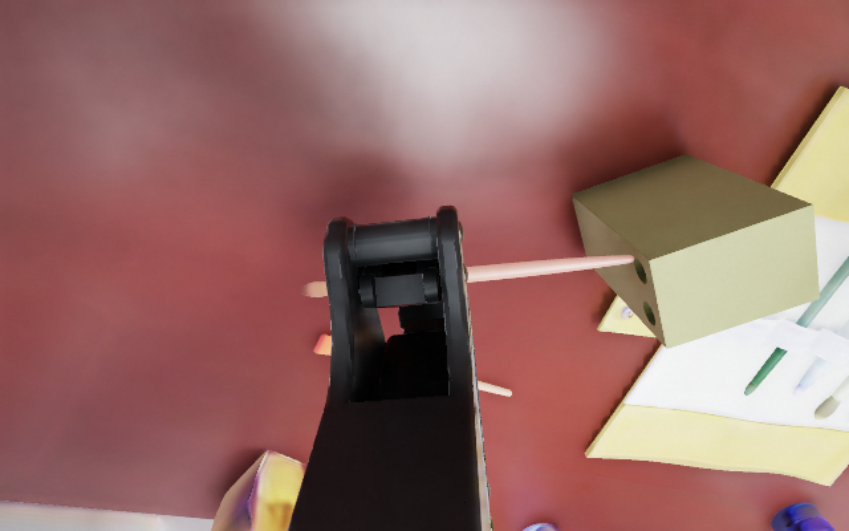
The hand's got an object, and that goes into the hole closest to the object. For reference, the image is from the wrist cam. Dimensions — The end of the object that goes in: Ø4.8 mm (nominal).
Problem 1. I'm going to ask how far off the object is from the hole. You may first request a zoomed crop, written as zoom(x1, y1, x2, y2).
zoom(520, 180, 660, 320)
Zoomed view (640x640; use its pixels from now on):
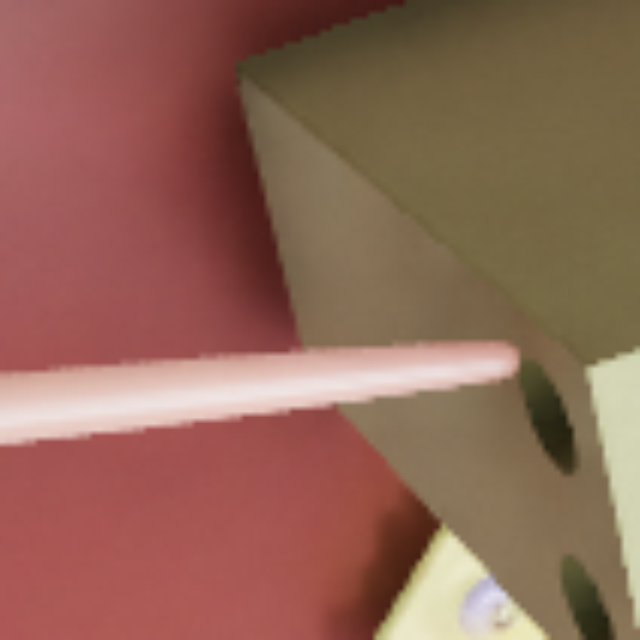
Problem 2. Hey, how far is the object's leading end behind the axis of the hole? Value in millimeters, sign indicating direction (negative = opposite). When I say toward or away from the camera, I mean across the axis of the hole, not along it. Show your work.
Leading end at x=513, y=358, hole at x=547, y=415
Gap along the axis ≈ 1.4 mm
Pushed straight in, it lands at x=533, y=351
Its miss has a component of 9.5 px toward the viewer
Scale that way ≈ 4.26 px/mm
Offset = 9.5 / 4.26 = 2.2 mm
So: -2.2
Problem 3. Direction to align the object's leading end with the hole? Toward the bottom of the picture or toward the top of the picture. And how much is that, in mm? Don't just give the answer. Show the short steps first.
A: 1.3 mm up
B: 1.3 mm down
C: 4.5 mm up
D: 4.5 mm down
Leading end at x=513, y=358, hole at x=547, y=415
Gap along the axis ≈ 1.4 mm
Pushed straight in, it lands at x=533, y=351
Its miss has a component of 65.5 px toward the top of the picture
Scale that way ≈ 14.51 px/mm
Offset = 65.5 / 14.51 = 4.5 mm
So: D
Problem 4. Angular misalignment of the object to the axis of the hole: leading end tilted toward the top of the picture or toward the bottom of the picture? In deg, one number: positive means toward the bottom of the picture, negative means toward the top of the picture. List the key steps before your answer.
Leading end at x=513, y=358
30 mm back along its center line: x=80, y=402
If it were straight, that would be at x=103, y=500
The difference has a component of 100.6 px toward the top of the picture
At about 14.34 px/mm, that's 100.6 / 14.34 = 7.0 mm
Its back end leans asin(7.0 / 30) = 13° that way, so its leading end points toward the bottom of the picture
So: 13
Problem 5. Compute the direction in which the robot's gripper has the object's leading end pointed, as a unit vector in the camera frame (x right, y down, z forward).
[0.99, -0.10, -0.09]
